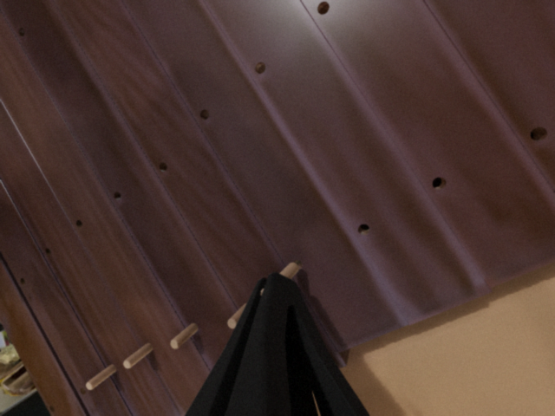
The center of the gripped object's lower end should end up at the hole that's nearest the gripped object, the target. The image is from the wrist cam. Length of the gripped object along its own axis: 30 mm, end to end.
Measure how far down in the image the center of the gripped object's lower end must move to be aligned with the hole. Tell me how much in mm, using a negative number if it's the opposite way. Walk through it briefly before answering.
Leading end at (294, 267), hole at (297, 264)
Gap along the axis ≈ 8.2 mm
Pushed straight in, it lands at (298, 262)
Its miss has a component of 2.8 px up in the image
Scale that way ≈ 1.84 px/mm
Offset = 2.8 / 1.84 = 1.5 mm
Answer: 1.5

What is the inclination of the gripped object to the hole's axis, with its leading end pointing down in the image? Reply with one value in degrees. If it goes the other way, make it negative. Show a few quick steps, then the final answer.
Leading end at (294, 267)
10 mm back along its center line: (285, 275)
If it were straight, that would be at (288, 273)
The difference has a component of 2.1 px down in the image
At about 2.04 px/mm, that's 2.1 / 2.04 = 1.0 mm
Its back end leans asin(1.0 / 10) = 6° that way, so its leading end points up in the image
Answer: -6

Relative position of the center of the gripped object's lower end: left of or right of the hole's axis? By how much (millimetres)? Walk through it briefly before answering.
Leading end at (294, 267), hole at (297, 264)
Gap along the axis ≈ 8.2 mm
Pushed straight in, it lands at (298, 262)
Its miss has a component of 1.0 px right
Scale that way ≈ 1.86 px/mm
Offset = 1.0 / 1.86 = 0.5 mm
Answer: 0.5 mm right

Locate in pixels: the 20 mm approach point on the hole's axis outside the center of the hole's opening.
(286, 278)

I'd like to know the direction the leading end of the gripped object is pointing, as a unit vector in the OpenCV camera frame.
[0.44, -0.23, 0.87]

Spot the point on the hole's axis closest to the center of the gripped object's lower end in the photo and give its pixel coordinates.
(293, 269)
